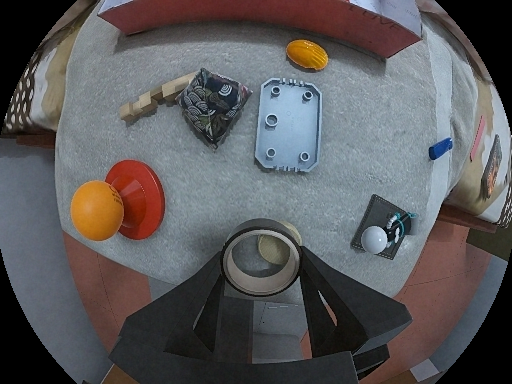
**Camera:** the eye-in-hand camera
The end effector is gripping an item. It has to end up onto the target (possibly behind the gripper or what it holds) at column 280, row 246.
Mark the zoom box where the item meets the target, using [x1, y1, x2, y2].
[200, 170, 330, 300]
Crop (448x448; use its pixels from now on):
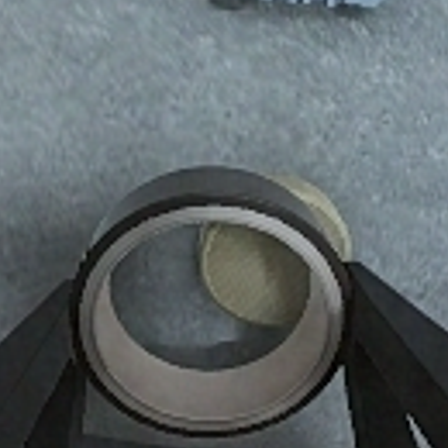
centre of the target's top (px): (277, 262)
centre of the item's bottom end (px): (210, 286)
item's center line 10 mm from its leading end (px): (211, 310)
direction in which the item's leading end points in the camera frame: [0.01, -0.11, 0.99]
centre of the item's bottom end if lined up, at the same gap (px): (283, 283)
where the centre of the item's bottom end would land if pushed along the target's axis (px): (209, 265)
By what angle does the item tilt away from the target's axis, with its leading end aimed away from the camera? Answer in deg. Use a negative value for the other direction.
1
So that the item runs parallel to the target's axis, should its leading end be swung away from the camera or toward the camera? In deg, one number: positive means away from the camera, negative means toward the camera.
-1
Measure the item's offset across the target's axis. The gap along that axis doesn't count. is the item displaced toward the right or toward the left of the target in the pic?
toward the left
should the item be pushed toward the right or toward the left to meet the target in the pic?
toward the right
